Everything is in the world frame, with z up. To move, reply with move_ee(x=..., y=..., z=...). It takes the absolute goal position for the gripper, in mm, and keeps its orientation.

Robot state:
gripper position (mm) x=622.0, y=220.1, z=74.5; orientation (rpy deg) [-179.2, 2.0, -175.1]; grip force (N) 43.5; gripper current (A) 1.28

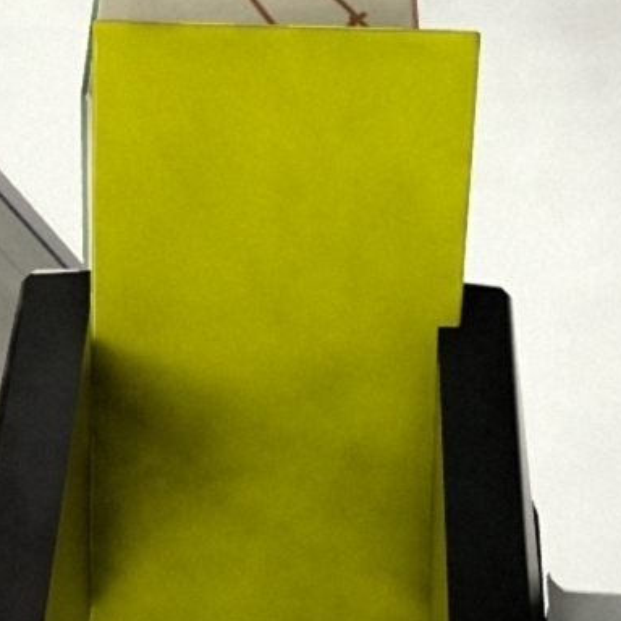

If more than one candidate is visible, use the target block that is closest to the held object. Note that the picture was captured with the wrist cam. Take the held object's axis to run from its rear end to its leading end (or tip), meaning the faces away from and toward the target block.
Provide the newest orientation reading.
[-179.2, 2.0, -175.1]
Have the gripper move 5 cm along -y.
move_ee(x=622.0, y=170.1, z=74.5)
